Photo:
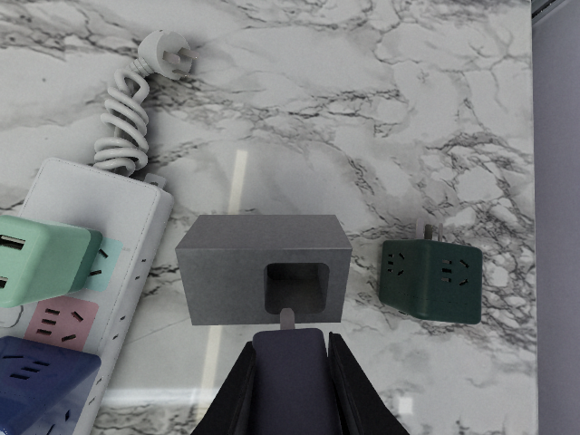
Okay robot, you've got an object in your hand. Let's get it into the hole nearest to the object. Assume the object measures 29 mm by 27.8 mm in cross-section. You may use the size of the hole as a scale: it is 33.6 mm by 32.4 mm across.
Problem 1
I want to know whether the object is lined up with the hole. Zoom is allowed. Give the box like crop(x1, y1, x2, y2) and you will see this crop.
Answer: crop(160, 155, 440, 435)
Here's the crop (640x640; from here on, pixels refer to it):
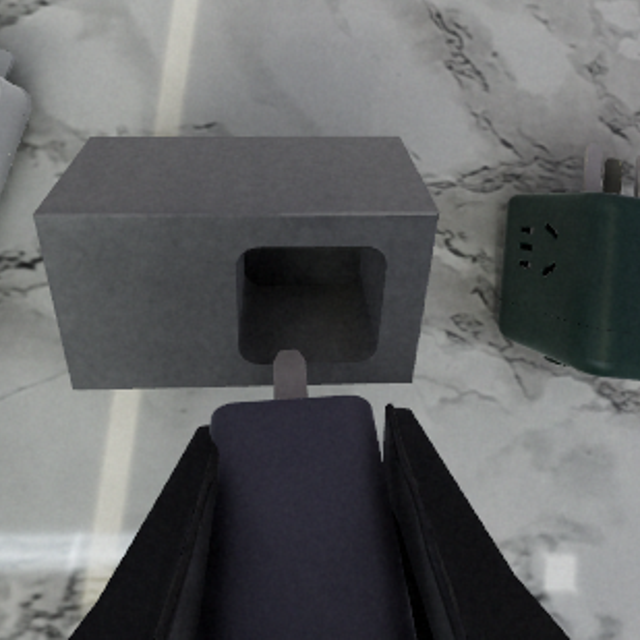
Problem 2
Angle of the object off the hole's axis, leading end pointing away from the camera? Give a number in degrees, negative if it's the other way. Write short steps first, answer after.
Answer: Leading end at [289, 372]
30 mm back along its center line: [297, 535]
If it were straight, that would be at [295, 529]
The difference has a component of 7.3 px farther from the camera
At about 3.74 px/mm, that's 7.3 / 3.74 = 2.0 mm
Its tail end leans asin(2.0 / 30) = 4° that way, so its leading end points closer to the camera
Answer: -4
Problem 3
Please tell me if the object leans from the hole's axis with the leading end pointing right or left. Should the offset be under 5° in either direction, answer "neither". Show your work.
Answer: Leading end at [289, 372]
30 mm back along its center line: [297, 535]
If it were straight, that would be at [295, 529]
The difference has a component of 1.4 px right
At about 6.35 px/mm, that's 1.4 / 6.35 = 0.2 mm
Its tail end leans asin(0.2 / 30) = 0° that way
Answer: neither
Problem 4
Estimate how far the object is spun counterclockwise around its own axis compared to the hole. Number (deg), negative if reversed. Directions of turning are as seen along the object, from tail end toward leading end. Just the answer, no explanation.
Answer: 3
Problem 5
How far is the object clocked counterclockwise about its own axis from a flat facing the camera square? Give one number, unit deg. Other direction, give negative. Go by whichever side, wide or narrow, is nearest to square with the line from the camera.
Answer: 0
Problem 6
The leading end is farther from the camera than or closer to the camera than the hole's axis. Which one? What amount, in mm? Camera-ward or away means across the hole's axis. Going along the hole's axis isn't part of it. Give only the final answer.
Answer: 6.2 mm farther
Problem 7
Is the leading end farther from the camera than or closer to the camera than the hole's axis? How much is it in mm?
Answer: 6.2 mm farther
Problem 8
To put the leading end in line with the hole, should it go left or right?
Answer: right
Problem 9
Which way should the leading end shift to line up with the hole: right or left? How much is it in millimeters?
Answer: 5.2 mm right
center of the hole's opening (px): [310, 308]
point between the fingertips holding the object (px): [294, 448]
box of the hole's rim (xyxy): [234, 245, 389, 364]
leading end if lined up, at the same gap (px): [313, 349]
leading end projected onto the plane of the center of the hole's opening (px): [288, 331]
